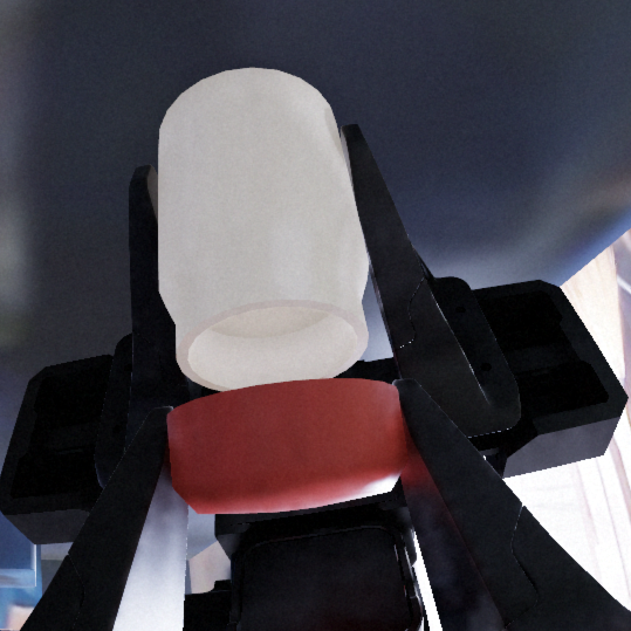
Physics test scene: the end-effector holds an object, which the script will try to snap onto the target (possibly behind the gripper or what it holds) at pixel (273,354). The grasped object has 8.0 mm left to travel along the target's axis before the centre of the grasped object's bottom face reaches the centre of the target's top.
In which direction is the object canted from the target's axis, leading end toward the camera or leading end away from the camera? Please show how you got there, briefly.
If it were straight, the object would be seen about 68° from end-on
It's seen about 79° from end-on
Its back end leans 79 - 68 = 11° away from the camera, so its leading end points toward the camera
Final answer: Toward
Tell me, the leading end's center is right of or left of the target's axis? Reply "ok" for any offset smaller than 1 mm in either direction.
ok
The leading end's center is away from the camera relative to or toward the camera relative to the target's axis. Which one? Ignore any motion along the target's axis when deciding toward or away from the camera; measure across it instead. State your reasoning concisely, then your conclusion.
Leading end at (283, 410), target at (273, 354)
Gap along the axis ≈ 8.0 mm
Pushed straight on, it lands at (278, 370)
Its miss has a component of 16.7 px away from the camera
Scale that way ≈ 2.52 px/mm
Offset = 16.7 / 2.52 = 6.6 mm
Final answer: Away
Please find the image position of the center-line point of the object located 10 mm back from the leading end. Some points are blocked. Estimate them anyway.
(289, 464)
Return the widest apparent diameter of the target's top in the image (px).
192 px
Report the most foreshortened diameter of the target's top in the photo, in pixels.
91 px
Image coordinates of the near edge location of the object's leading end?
(279, 381)
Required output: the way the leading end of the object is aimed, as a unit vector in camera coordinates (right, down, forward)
[-0.12, -0.96, 0.26]
